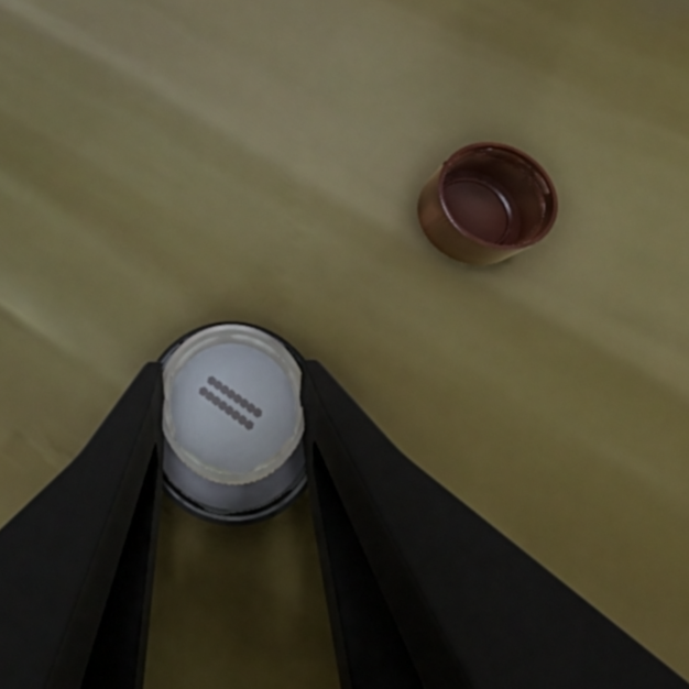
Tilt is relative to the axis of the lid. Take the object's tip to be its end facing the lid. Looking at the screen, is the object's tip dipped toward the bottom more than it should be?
Yes
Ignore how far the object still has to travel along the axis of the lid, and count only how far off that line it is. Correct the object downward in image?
Yes
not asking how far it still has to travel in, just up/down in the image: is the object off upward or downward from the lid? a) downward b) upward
b
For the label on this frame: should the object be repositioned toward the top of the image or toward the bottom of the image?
Bottom
